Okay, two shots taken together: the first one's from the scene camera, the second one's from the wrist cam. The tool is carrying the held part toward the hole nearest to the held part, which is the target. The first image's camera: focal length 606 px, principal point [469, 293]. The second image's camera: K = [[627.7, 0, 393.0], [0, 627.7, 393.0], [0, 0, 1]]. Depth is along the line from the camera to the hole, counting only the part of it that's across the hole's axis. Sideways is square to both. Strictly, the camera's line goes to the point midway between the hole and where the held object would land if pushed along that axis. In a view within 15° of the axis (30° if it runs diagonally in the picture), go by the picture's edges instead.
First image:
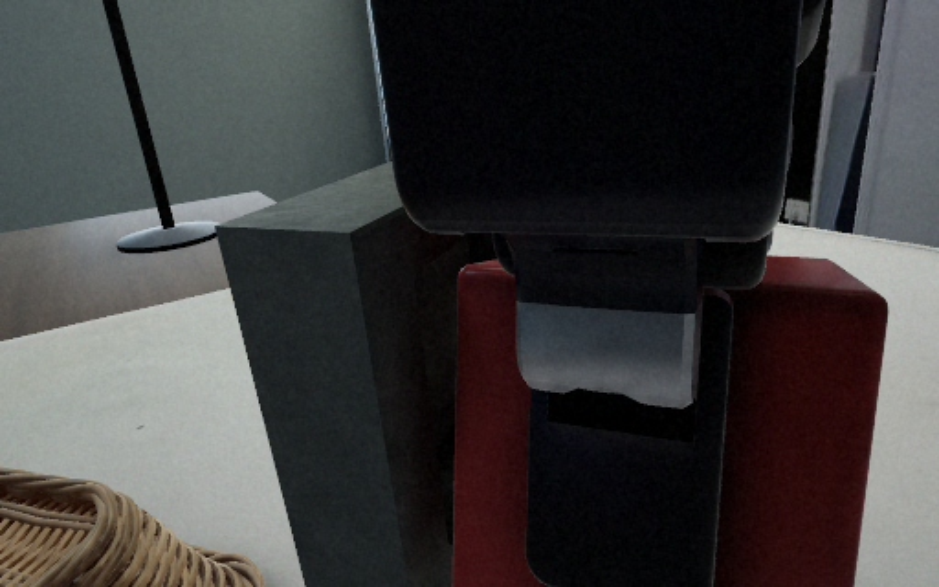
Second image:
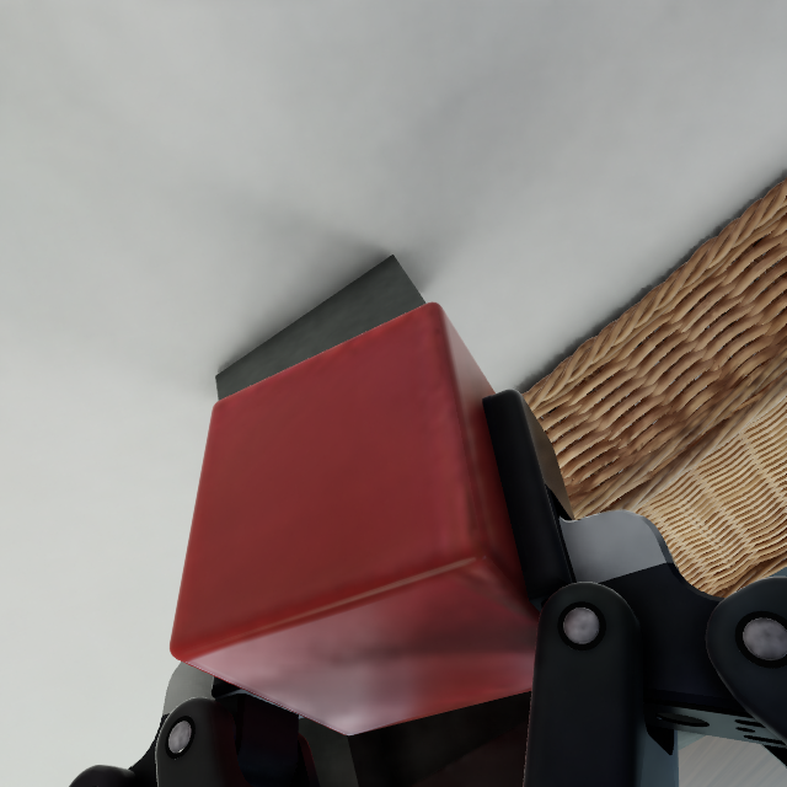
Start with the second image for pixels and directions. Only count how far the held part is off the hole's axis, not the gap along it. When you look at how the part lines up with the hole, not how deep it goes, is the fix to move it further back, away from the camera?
Yes
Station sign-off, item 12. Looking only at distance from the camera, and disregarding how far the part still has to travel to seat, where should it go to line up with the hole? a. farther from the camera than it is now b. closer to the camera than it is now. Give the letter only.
a
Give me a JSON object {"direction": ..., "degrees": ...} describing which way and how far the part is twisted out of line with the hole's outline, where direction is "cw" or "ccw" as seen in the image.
{"direction": "cw", "degrees": 14.7}
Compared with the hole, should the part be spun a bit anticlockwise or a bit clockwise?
anticlockwise
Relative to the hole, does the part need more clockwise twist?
No.
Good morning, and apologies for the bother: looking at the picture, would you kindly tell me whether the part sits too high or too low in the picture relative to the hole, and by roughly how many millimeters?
Too high, by 8.6 mm
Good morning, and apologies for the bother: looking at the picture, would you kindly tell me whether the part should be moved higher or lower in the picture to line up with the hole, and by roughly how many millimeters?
Lower, by 8.6 mm
